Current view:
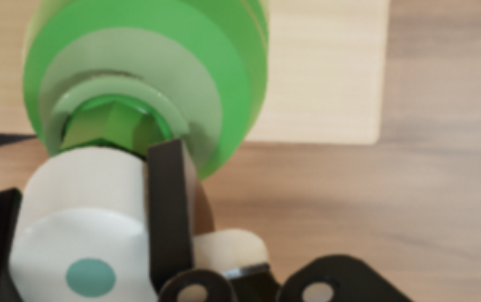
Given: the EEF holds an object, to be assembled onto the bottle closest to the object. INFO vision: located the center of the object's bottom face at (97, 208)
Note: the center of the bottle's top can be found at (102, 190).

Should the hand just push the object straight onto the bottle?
No. Swing the object's tail end 8° left, pivoting on its leading end. Then guide it straight on.
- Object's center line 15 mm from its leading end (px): (92, 257)
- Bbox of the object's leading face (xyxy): [22, 145, 172, 266]
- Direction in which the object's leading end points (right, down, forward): [0.05, -0.48, 0.87]
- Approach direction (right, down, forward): [0.18, -0.43, 0.88]
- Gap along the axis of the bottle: 6.1 mm
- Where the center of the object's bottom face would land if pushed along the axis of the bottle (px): (102, 191)
